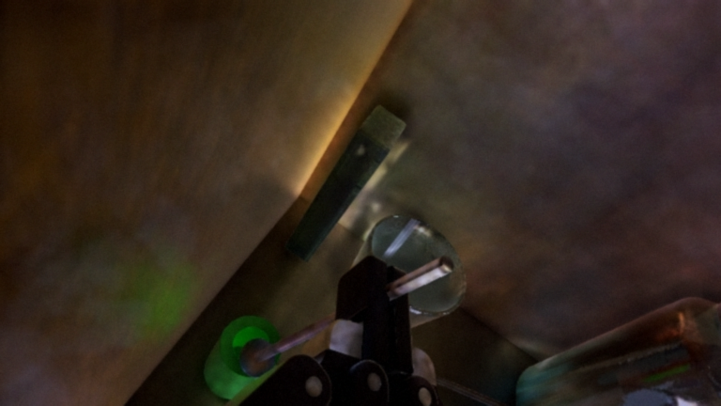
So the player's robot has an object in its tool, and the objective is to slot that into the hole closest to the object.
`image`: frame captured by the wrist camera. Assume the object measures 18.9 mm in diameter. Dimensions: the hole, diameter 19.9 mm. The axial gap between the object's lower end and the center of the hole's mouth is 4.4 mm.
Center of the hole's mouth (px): (251, 345)
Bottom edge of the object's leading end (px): (253, 377)
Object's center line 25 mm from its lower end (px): (278, 347)
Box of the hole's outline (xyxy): [232, 326, 270, 364]
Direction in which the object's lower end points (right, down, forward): [-0.58, 0.46, 0.68]
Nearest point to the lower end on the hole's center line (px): (254, 342)
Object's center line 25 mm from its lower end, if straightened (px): (272, 339)
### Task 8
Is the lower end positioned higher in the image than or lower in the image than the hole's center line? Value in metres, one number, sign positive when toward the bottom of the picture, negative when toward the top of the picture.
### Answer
0.0077
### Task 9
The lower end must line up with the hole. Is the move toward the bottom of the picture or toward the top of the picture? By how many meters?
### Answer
0.0077 m up
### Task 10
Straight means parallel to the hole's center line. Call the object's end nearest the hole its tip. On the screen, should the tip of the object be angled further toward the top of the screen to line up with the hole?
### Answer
No
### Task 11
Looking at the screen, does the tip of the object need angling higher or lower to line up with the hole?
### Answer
Lower
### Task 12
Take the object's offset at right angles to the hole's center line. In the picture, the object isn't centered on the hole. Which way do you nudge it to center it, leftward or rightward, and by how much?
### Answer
Leftward, 2.9 mm
